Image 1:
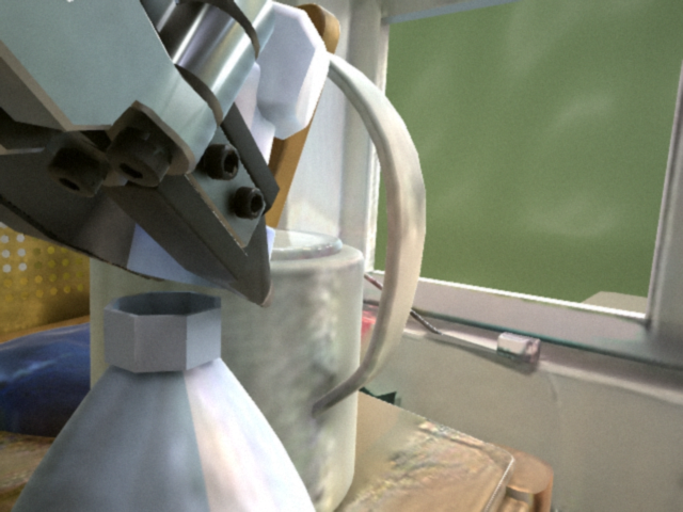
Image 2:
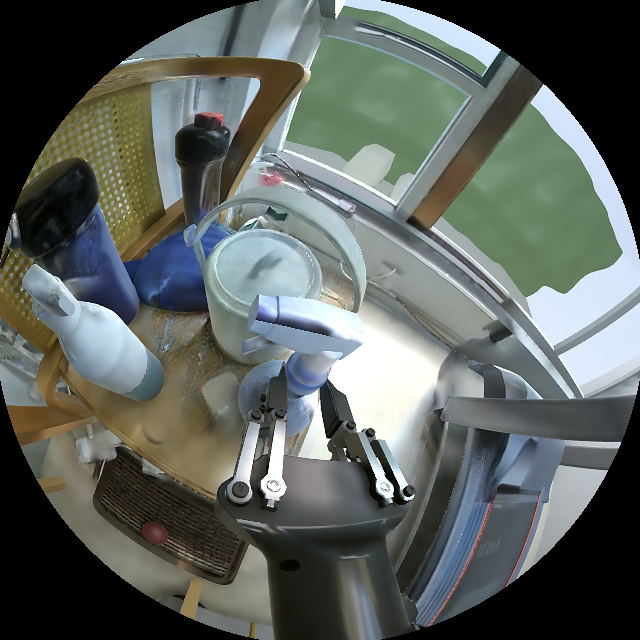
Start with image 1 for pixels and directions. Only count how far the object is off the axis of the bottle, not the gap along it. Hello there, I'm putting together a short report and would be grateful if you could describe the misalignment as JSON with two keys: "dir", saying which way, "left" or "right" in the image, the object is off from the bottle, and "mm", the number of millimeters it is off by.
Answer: {"dir": "right", "mm": 7.1}
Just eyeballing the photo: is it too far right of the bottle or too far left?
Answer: It's too far right.
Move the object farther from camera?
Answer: No
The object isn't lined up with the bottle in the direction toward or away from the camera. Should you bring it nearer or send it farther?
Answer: Nearer
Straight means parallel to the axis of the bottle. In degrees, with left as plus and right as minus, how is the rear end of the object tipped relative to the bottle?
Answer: -11°
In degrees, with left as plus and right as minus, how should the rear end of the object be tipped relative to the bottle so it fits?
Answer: +11°
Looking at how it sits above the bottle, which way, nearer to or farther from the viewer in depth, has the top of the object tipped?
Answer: Away from the viewer
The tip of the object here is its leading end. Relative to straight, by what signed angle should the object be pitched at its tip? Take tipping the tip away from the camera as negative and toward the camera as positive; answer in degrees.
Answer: -6°
